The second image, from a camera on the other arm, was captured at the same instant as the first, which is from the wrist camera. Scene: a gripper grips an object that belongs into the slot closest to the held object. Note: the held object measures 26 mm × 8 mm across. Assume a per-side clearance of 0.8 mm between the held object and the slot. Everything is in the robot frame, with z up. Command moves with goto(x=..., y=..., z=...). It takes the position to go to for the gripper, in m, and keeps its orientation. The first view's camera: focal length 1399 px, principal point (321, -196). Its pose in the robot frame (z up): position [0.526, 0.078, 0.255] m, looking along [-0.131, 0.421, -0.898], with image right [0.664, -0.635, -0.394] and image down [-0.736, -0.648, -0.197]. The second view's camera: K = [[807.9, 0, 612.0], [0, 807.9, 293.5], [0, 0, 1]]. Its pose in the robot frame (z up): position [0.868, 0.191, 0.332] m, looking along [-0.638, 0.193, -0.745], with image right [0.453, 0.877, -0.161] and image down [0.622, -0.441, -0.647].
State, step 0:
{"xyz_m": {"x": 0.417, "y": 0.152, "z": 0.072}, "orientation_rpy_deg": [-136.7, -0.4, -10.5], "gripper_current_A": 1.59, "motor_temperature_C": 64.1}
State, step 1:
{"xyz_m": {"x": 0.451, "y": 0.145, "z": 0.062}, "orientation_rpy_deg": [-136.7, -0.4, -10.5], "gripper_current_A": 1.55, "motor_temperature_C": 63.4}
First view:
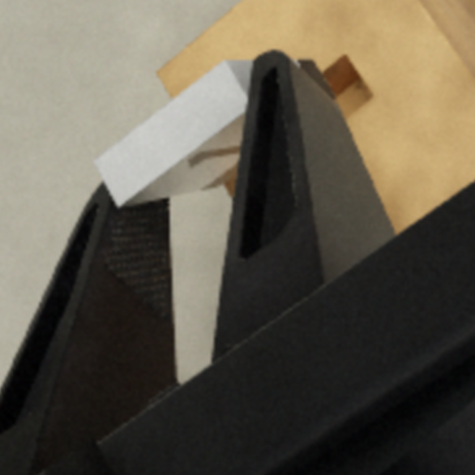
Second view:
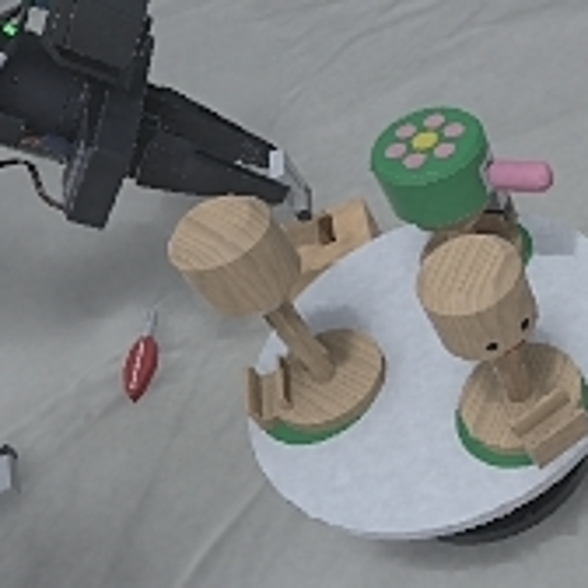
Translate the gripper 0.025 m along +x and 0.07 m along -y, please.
goto(x=0.476, y=0.075, z=0.062)
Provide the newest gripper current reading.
1.55 A
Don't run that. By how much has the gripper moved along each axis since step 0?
{"x": 0.034, "y": -0.007, "z": -0.010}
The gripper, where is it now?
{"x": 0.451, "y": 0.145, "z": 0.062}
